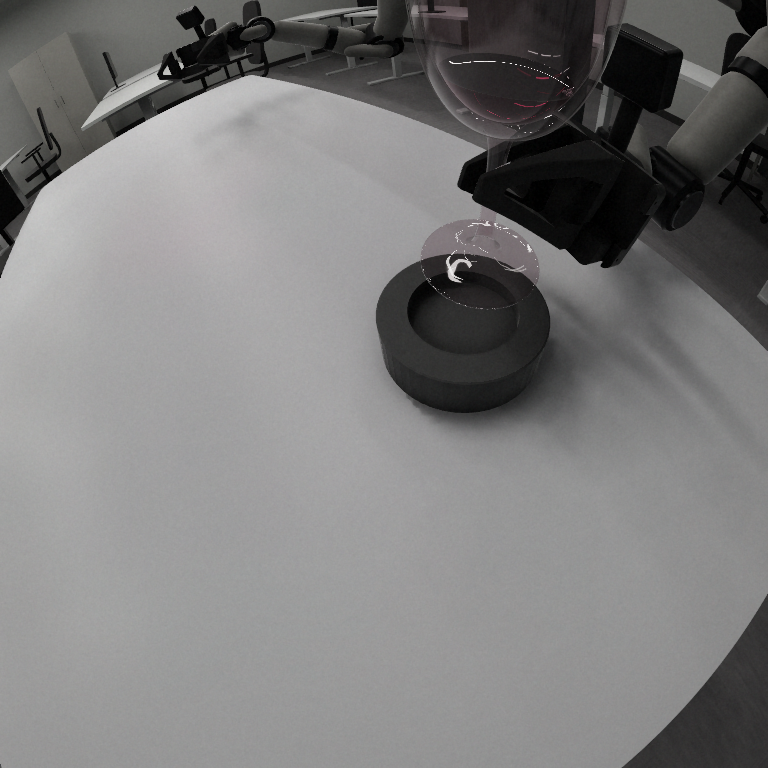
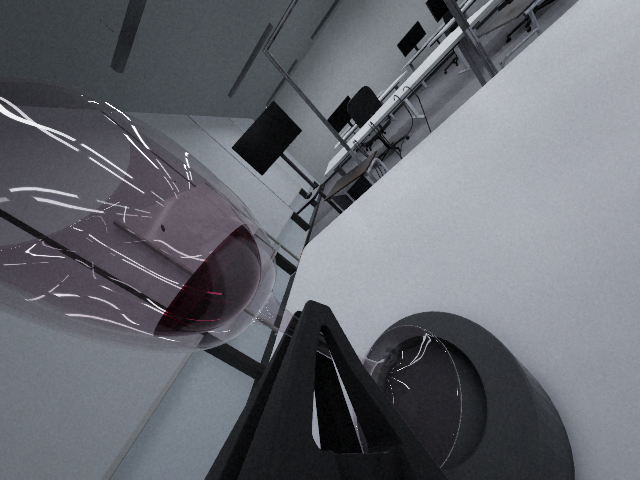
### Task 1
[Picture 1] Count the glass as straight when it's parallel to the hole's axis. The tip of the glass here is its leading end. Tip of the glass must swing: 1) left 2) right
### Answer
2
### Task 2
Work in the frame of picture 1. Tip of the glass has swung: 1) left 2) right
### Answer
1
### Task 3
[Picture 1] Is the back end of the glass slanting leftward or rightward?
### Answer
It slants rightward.
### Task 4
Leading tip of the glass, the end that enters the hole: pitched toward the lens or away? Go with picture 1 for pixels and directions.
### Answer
Away
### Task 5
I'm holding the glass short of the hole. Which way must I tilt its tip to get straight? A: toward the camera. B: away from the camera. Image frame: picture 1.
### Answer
A
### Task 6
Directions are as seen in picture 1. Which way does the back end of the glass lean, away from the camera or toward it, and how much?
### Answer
Toward the camera, 6.4 degrees.
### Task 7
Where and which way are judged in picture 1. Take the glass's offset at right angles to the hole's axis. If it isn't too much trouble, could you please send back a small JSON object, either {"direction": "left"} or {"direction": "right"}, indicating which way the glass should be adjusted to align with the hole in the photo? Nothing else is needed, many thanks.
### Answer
{"direction": "left"}
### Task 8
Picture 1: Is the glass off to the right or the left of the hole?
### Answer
It's off to the right.
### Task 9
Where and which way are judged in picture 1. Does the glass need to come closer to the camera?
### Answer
Yes.
